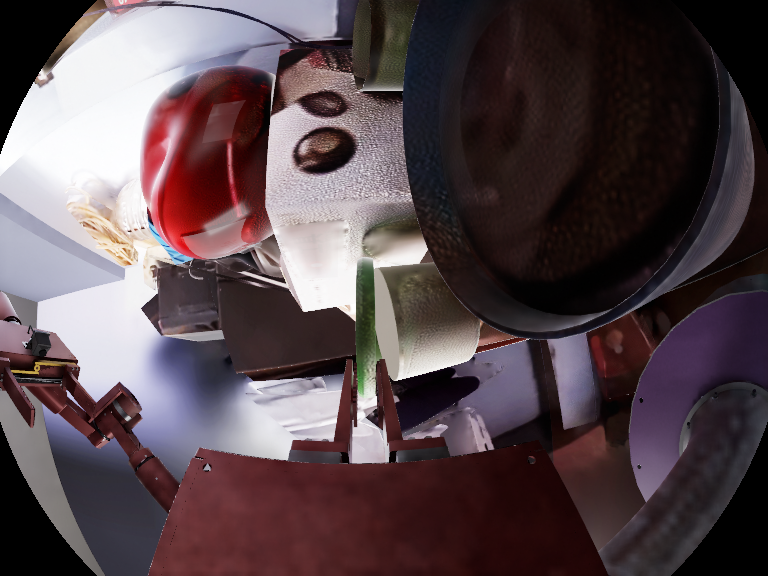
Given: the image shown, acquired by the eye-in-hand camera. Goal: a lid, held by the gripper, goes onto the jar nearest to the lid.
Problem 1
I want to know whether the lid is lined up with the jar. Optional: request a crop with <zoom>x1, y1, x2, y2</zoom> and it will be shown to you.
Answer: <zoom>240, 220, 510, 490</zoom>
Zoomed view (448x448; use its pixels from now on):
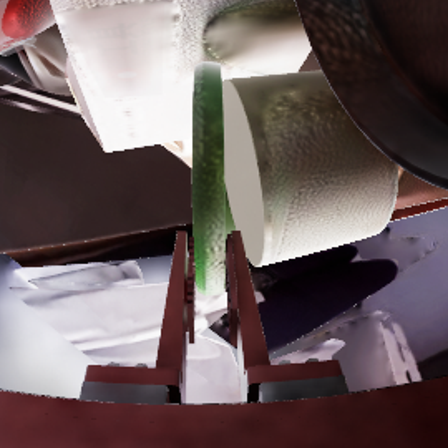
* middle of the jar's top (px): (237, 173)
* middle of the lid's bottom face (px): (220, 178)
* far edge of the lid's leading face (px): (218, 180)
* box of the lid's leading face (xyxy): [218, 63, 225, 294]
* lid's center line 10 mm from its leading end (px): (201, 178)
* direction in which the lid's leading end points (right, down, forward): [1.00, -0.01, 0.07]
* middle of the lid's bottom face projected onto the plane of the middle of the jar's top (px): (247, 174)
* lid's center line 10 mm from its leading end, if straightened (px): (202, 181)
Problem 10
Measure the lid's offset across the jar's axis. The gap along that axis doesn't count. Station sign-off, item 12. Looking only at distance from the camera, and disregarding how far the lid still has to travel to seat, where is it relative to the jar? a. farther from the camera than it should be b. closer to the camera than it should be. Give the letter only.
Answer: b
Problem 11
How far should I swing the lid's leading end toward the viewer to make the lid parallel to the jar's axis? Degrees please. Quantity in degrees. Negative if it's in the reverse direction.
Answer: -7
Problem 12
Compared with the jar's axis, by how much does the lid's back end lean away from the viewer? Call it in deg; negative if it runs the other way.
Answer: 7
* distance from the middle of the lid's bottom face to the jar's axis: 30 mm
